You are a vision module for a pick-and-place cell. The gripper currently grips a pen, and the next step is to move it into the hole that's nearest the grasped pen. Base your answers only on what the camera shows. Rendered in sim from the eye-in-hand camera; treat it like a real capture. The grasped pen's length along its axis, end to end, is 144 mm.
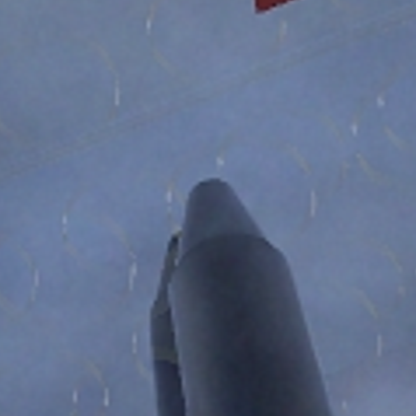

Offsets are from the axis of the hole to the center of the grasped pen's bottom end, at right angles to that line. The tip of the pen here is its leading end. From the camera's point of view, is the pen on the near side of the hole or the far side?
The near side.
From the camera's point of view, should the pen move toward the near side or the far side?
Toward the far side.
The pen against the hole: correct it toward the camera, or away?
away
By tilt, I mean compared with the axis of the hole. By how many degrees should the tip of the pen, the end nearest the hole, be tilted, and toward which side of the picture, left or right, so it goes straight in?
3° to the right
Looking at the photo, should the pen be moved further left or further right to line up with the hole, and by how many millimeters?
Further right, 3 mm
